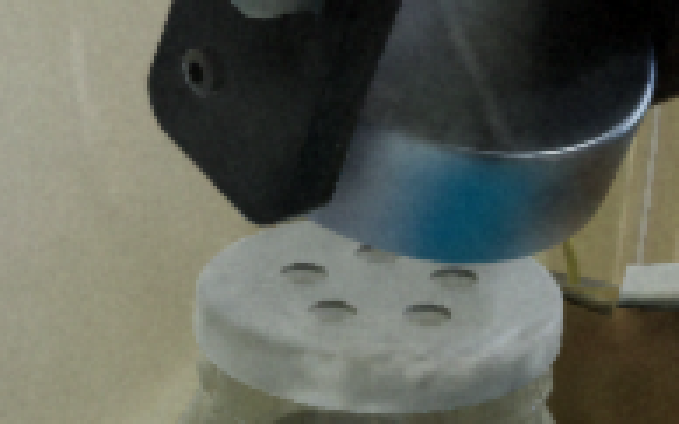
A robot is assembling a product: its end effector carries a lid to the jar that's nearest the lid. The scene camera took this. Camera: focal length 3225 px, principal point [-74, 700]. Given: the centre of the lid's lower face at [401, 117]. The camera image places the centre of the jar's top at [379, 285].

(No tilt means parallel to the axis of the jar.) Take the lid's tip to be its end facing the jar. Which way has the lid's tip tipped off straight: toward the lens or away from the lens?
Away from the lens, by 16°.
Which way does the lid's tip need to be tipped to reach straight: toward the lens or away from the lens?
Toward the lens, by 16°.
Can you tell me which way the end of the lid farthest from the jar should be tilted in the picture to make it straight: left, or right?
Left
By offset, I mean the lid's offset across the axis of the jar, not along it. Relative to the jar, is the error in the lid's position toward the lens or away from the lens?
Away from the lens
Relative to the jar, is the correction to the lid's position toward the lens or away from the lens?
Toward the lens
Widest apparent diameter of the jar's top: 367 px
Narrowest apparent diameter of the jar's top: 152 px
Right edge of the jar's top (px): [566, 294]
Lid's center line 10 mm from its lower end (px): [433, 40]
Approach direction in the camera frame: [0.01, 0.85, 0.53]
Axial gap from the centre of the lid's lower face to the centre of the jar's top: 1.80 cm
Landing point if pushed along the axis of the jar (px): [390, 278]
